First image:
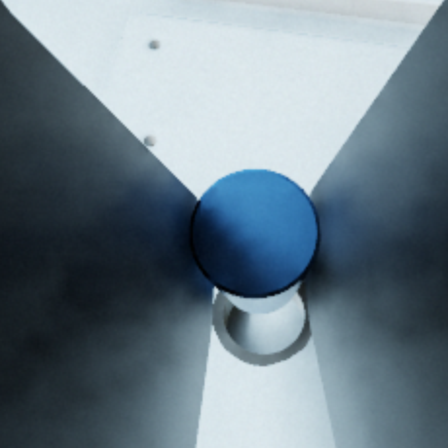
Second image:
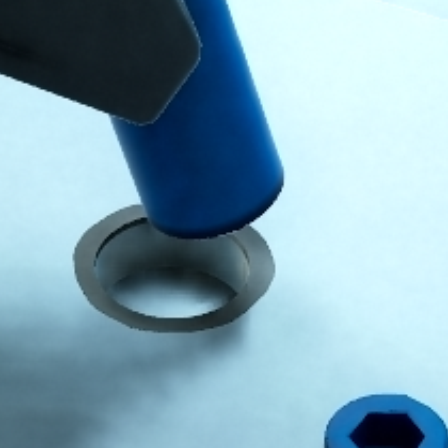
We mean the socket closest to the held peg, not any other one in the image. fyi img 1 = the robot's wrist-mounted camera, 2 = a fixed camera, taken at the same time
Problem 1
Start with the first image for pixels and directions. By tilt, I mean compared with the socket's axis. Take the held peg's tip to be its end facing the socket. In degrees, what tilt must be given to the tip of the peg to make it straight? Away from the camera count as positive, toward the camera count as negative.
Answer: -17°
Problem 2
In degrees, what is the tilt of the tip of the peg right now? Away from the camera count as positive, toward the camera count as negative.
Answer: +17°
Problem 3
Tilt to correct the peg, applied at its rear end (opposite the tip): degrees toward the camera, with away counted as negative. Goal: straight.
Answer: -17°
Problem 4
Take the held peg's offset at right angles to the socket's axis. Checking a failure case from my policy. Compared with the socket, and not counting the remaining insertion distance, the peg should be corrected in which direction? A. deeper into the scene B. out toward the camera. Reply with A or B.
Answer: B
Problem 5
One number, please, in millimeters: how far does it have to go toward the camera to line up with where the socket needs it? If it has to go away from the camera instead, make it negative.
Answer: +4.6 mm
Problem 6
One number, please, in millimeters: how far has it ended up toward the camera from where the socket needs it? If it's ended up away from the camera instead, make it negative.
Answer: -4.6 mm
